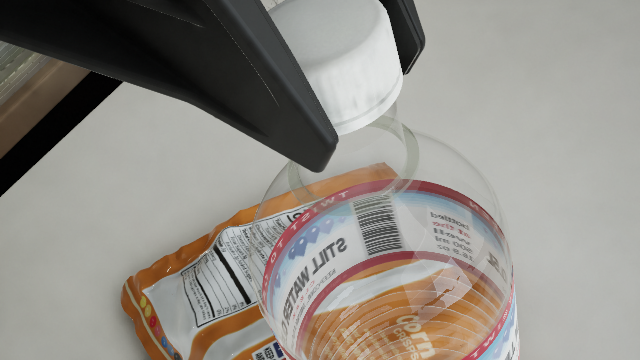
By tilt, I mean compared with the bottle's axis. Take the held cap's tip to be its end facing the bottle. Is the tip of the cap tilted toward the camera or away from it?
toward
